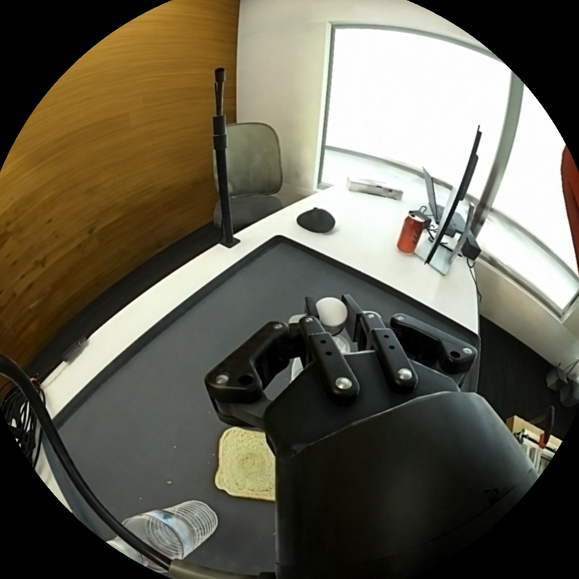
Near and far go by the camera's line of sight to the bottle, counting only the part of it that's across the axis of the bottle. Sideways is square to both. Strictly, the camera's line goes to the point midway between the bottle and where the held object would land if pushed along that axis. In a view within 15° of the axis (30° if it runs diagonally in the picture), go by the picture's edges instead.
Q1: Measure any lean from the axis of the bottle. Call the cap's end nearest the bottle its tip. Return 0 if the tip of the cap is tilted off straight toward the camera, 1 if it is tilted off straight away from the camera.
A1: 1

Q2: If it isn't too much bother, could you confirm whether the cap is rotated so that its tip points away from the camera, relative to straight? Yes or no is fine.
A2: Yes

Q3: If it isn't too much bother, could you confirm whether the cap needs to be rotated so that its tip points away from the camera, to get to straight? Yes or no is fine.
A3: No

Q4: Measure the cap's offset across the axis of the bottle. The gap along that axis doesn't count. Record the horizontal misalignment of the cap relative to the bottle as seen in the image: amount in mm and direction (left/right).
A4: 11.5 mm left

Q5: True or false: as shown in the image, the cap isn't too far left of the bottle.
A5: False

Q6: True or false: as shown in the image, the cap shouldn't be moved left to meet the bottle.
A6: True

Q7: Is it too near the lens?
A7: No
